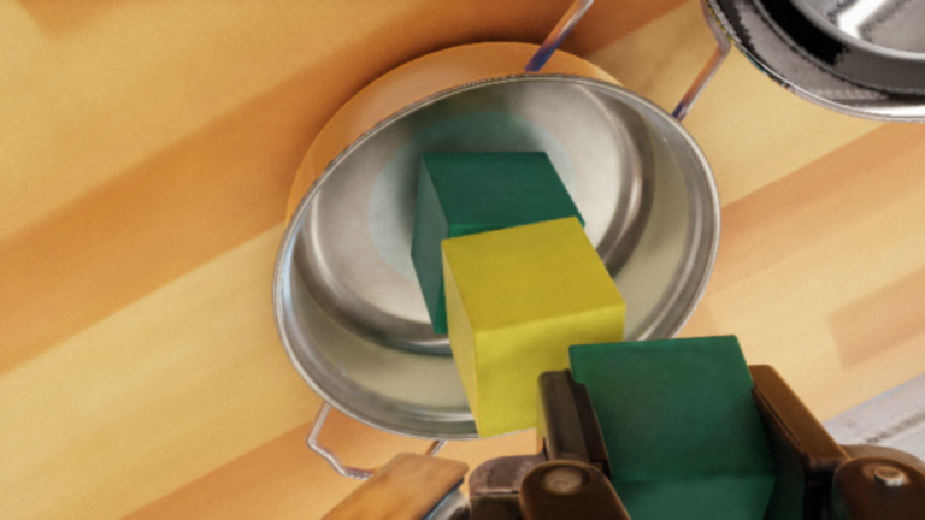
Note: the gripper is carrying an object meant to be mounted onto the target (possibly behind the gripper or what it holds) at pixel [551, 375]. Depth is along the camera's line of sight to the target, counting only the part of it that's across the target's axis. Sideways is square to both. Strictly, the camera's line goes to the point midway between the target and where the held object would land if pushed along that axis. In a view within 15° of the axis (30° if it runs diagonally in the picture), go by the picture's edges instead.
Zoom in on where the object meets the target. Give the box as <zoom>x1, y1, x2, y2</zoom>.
<zoom>380, 70, 830, 520</zoom>
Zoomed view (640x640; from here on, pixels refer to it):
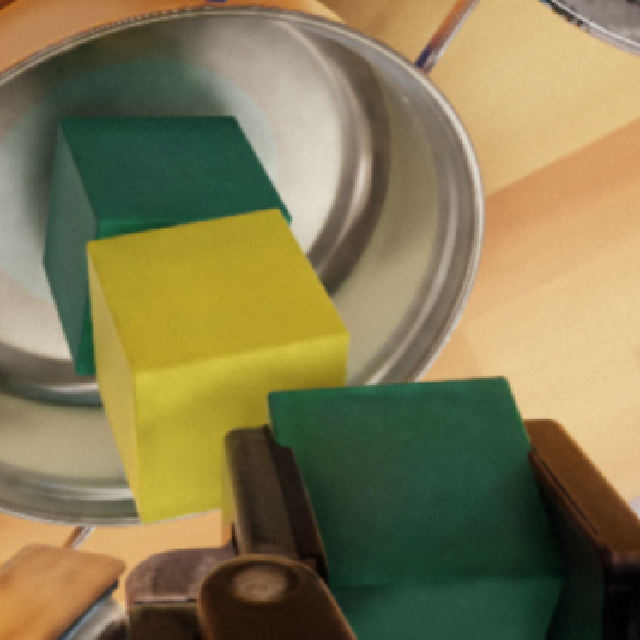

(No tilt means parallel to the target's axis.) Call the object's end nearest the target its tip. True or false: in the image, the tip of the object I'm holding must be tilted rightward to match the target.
False

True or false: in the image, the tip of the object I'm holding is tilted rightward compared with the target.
True

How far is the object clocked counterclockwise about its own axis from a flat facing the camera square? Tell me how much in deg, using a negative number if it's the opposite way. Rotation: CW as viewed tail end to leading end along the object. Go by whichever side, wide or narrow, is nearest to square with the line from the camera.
-13

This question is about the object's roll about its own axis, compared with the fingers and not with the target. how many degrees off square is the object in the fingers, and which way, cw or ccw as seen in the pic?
2° ccw

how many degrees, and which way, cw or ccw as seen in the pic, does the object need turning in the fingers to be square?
2° cw

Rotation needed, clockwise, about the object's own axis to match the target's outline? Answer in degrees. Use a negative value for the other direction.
0

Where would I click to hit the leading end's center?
(377, 460)

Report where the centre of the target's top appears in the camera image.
(242, 434)

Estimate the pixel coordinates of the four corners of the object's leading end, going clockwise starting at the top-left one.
(265, 388), (507, 373), (477, 525), (261, 539)

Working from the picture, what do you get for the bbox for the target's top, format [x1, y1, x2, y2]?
[132, 332, 353, 528]

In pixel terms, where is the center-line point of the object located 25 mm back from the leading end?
(418, 628)

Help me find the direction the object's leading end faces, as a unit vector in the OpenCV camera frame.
[-0.04, -0.65, 0.76]

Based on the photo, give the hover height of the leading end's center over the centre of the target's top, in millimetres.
12.2 mm

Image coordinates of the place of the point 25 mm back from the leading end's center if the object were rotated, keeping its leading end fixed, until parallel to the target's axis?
(459, 617)

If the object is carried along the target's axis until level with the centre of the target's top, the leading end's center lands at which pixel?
(343, 396)
